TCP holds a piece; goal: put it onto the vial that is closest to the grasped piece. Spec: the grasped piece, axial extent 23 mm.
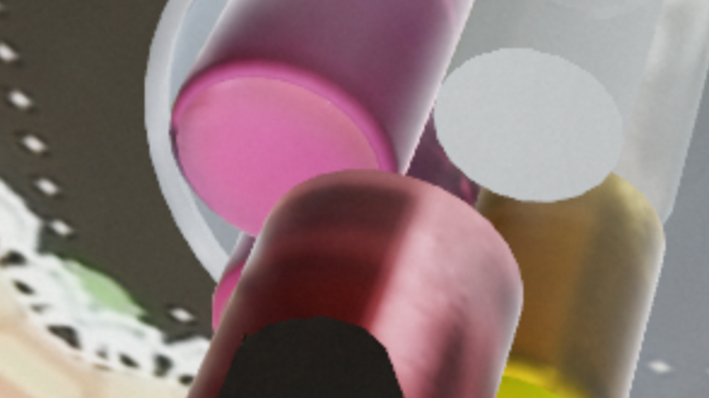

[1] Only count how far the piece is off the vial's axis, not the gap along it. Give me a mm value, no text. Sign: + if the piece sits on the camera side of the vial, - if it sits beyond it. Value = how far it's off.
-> -3.5
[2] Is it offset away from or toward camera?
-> Away
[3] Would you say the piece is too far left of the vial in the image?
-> Yes
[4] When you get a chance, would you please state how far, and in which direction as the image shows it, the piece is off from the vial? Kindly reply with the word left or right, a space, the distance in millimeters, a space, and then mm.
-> left 5.0 mm
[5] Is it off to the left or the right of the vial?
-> left
